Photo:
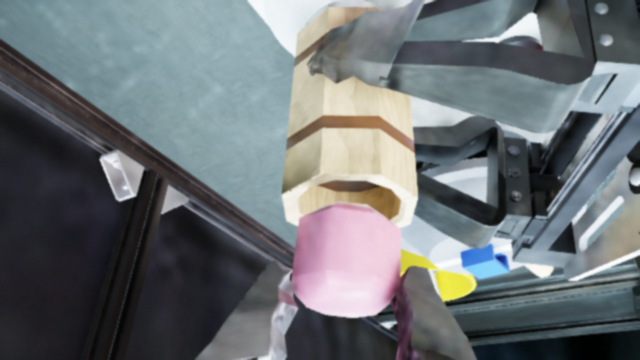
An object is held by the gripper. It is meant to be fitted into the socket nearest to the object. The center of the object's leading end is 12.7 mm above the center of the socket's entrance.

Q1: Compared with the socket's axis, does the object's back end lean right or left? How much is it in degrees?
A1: left, 3°
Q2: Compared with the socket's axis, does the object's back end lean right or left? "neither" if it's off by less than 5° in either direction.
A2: neither
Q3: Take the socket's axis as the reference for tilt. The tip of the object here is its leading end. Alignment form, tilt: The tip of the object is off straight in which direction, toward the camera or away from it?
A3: The tip is off straight by 2° toward the camera.
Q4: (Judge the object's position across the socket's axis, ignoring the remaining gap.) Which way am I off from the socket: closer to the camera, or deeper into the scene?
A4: Closer to the camera.
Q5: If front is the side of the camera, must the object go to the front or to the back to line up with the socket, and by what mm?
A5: To the back, 18 mm.
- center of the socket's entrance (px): (348, 210)
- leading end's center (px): (349, 217)
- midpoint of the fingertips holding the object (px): (347, 270)
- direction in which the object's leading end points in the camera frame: [0.10, -0.86, 0.50]
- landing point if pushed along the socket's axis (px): (349, 179)
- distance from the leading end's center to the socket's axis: 18 mm
